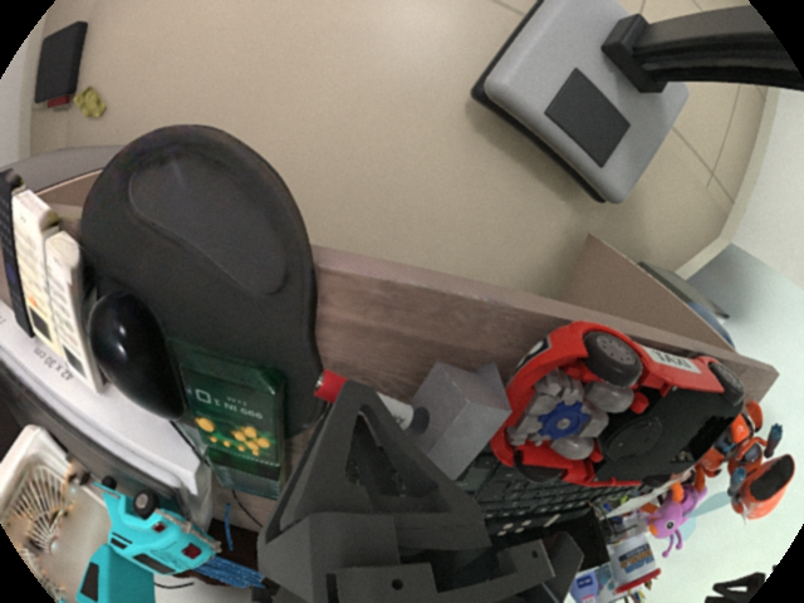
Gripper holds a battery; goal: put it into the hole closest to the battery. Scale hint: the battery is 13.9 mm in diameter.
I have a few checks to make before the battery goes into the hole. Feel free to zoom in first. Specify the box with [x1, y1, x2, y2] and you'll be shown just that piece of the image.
[300, 340, 470, 510]
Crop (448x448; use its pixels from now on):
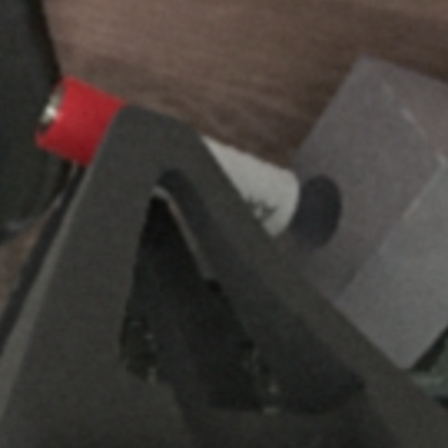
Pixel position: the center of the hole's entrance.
(315, 212)
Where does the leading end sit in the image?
(280, 205)
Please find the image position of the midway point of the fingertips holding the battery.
(134, 139)
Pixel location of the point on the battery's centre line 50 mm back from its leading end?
(45, 107)
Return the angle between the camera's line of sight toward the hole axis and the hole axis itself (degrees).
53°
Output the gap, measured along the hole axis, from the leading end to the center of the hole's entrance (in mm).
9 mm
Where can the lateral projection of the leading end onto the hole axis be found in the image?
(279, 205)
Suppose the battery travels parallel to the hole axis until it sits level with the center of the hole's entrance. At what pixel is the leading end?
(316, 213)
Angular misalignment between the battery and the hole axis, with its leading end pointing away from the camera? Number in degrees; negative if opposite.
-7
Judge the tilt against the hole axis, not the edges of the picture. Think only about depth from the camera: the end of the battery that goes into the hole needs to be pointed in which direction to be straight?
Away from the camera
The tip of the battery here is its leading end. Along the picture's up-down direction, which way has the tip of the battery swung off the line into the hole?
Downward
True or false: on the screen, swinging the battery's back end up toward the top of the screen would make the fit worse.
True
